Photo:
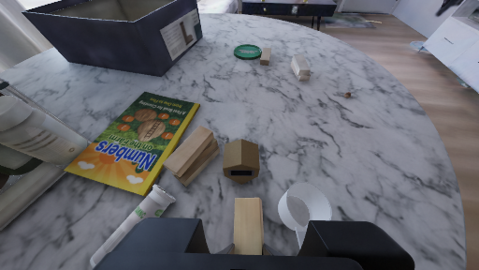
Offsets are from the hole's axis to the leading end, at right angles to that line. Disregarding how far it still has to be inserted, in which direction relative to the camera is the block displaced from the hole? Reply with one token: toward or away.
toward

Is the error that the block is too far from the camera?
No

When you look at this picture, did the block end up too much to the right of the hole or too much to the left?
right

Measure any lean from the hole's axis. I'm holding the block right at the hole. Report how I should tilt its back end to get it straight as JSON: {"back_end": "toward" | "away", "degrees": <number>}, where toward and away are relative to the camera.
{"back_end": "toward", "degrees": 4.5}
